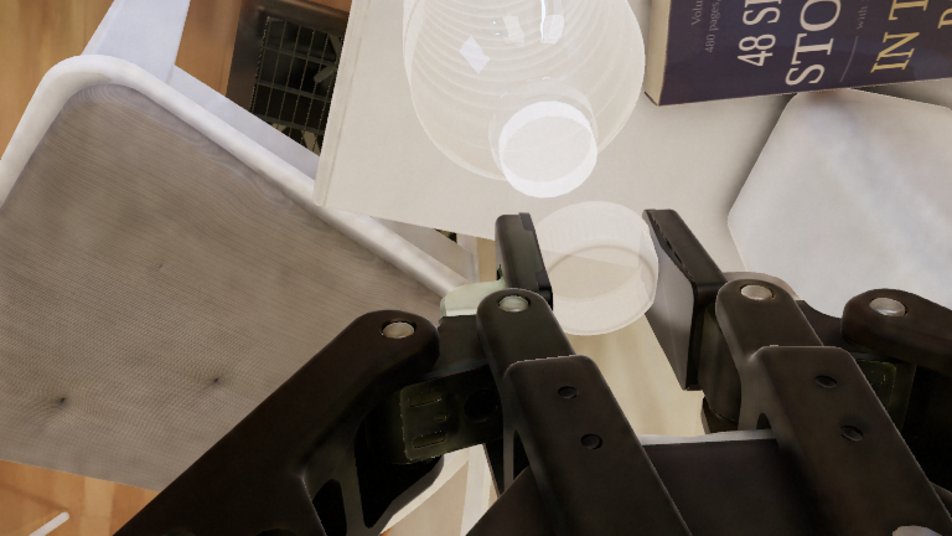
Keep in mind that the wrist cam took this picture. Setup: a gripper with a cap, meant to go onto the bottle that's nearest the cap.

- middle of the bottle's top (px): [549, 158]
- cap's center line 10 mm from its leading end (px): [595, 286]
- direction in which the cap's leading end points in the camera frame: [-0.06, -0.65, 0.75]
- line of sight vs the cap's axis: 42°
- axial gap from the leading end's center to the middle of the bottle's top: 24.1 mm
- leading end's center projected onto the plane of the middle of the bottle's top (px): [567, 188]
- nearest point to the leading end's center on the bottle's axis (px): [566, 223]
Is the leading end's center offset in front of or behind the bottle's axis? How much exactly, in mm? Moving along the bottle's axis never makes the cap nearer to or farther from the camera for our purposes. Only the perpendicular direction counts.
9.5 mm behind
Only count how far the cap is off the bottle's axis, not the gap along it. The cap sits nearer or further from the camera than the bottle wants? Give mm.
Further, 9.5 mm.
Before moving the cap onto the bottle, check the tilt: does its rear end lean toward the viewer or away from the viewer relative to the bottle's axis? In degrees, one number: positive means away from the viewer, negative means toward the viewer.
0
